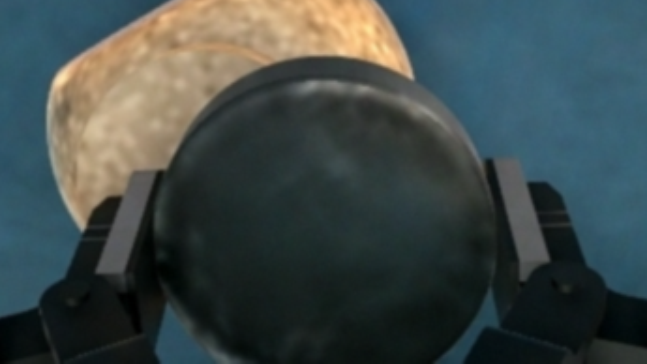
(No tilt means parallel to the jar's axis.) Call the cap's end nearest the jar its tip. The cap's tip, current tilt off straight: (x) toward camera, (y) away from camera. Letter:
x
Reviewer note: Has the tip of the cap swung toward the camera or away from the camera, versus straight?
The tip has swung 4° toward the camera.
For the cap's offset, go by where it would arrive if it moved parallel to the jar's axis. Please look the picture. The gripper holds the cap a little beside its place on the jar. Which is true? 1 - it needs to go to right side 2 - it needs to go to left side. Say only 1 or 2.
2
